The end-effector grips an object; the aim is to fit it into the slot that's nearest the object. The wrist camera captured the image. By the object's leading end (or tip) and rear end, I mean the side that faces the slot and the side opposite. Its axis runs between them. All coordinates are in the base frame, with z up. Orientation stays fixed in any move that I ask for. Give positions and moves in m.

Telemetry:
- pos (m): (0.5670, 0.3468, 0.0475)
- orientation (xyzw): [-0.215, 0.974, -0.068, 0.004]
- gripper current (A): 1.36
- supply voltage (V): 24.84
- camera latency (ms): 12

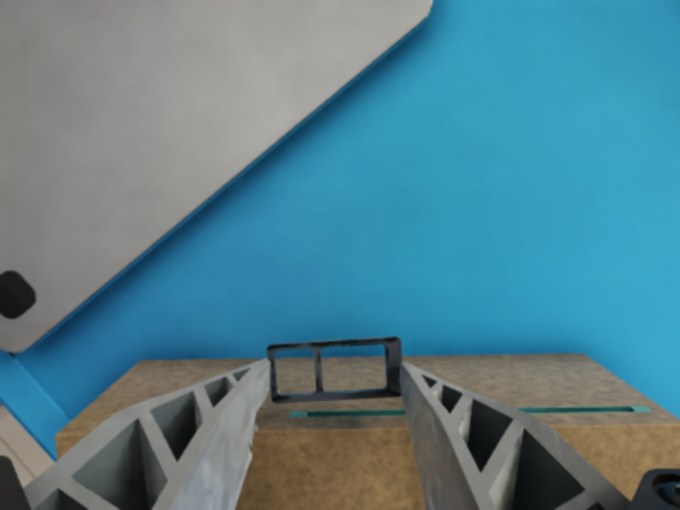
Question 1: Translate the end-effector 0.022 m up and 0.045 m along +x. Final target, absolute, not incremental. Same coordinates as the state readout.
(0.6120, 0.3468, 0.0695)
